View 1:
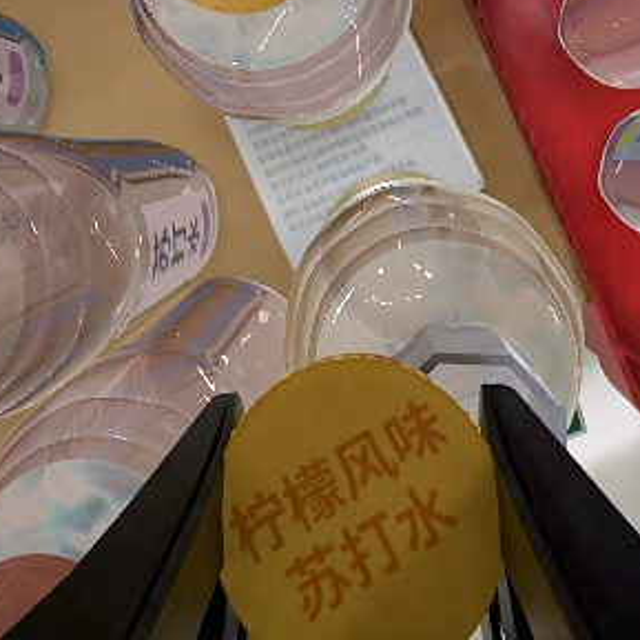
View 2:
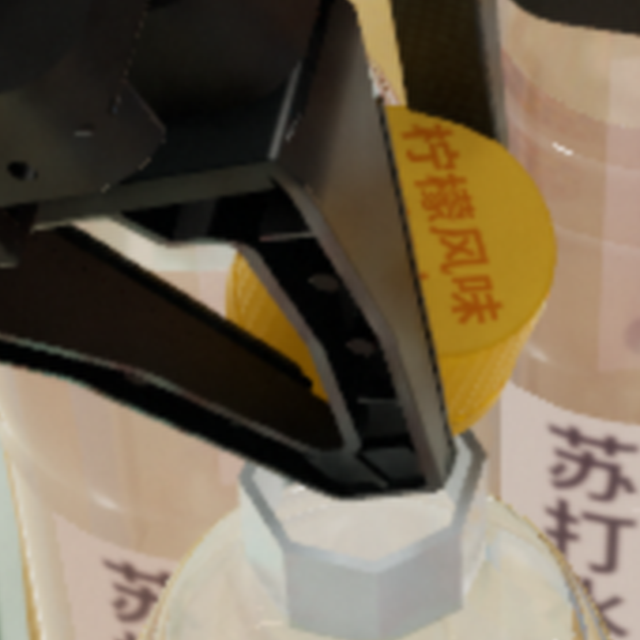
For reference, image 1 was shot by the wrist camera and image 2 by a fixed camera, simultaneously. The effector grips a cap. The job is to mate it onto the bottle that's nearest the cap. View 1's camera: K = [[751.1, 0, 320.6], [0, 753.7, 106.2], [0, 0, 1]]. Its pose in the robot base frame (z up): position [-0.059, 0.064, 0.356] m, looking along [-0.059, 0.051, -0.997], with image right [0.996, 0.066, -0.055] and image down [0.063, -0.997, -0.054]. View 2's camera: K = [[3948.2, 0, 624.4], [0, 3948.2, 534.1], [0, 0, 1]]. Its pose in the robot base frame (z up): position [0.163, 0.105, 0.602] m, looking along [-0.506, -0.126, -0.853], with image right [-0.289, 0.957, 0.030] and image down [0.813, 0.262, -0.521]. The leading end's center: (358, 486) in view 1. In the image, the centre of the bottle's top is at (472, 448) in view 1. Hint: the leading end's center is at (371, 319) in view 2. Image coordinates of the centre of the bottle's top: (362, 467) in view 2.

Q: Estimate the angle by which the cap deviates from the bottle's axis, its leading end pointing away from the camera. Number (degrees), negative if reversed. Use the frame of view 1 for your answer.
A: 16

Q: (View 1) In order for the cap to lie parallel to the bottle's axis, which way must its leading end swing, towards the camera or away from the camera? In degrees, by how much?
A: towards, 16°

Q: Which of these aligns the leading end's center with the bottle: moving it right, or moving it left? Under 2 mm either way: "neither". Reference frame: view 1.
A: right

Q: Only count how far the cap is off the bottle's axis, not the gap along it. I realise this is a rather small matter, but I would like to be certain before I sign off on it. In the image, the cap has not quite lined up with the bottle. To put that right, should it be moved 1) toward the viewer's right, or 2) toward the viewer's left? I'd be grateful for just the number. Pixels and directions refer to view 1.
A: 1
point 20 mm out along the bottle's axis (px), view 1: (500, 526)
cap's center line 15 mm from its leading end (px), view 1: (357, 508)
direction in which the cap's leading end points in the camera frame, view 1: [0.06, 0.33, 0.94]
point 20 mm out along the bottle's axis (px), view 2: (356, 359)
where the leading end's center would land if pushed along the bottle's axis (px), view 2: (372, 347)
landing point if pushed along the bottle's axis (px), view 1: (359, 468)
